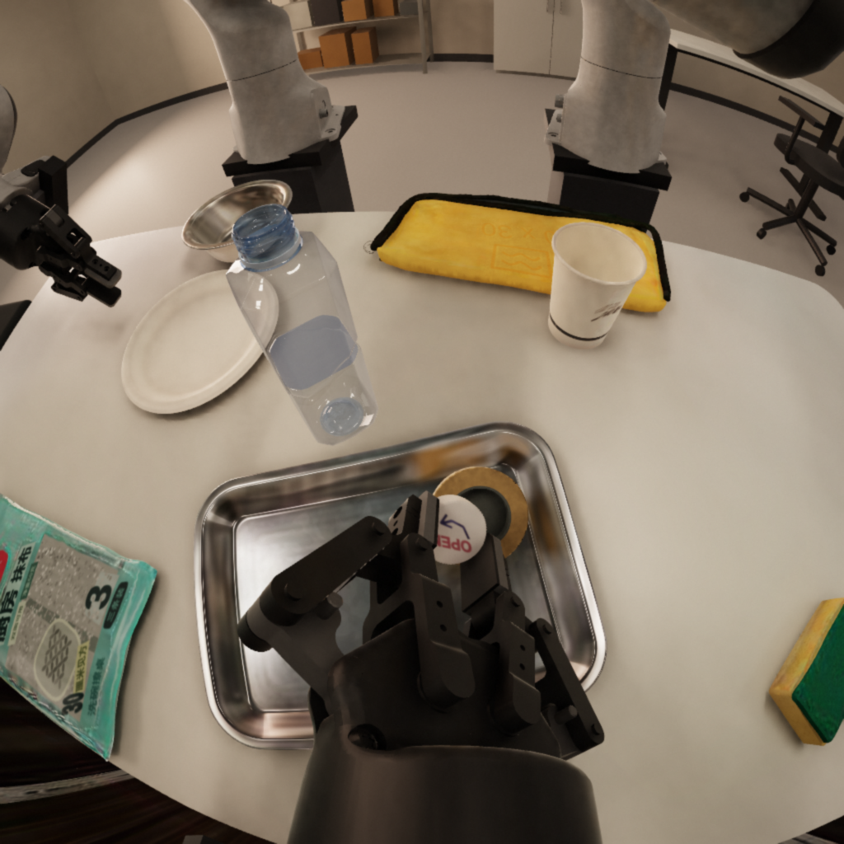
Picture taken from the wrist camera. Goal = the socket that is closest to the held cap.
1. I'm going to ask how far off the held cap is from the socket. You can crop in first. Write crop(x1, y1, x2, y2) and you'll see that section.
crop(370, 370, 600, 600)
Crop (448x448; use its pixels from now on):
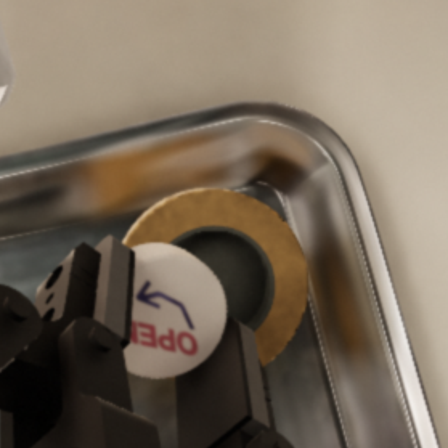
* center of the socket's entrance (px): (212, 288)
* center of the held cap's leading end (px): (151, 305)
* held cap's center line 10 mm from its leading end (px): (162, 316)
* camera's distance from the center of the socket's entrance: 24.6 cm
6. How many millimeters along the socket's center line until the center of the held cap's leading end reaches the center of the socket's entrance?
Can't tell exactly from nearly end-on: about 20 to 46 mm. A side view would help.
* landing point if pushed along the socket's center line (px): (146, 283)
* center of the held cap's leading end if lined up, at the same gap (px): (227, 309)
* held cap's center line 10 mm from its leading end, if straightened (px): (152, 312)
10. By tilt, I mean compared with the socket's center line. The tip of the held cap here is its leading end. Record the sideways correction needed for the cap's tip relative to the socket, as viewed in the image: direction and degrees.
Right, 13°
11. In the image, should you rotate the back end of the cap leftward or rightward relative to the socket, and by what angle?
Leftward, 13°
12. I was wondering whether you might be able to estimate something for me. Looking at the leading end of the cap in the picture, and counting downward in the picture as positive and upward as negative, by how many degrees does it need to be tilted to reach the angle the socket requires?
+6°
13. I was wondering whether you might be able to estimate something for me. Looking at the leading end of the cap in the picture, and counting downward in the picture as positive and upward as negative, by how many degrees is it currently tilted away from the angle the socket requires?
-6°
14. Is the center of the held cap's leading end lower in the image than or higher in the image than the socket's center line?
higher
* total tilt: 15°
